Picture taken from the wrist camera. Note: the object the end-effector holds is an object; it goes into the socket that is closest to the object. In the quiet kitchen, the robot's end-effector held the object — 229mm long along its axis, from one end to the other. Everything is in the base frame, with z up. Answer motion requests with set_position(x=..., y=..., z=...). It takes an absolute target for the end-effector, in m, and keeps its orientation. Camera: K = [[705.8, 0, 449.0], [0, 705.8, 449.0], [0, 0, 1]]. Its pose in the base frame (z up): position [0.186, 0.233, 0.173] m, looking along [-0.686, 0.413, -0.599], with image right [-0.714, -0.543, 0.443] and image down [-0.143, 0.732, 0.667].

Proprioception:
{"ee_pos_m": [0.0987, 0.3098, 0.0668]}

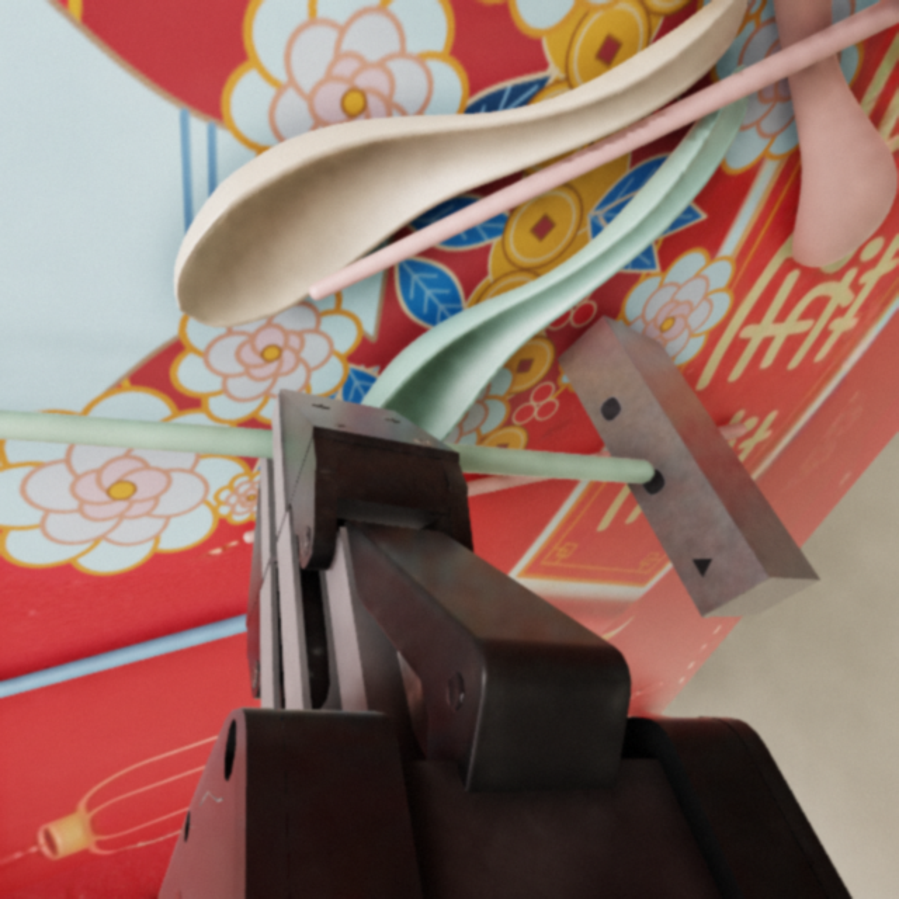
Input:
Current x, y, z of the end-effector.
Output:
[0.0987, 0.3098, 0.0668]
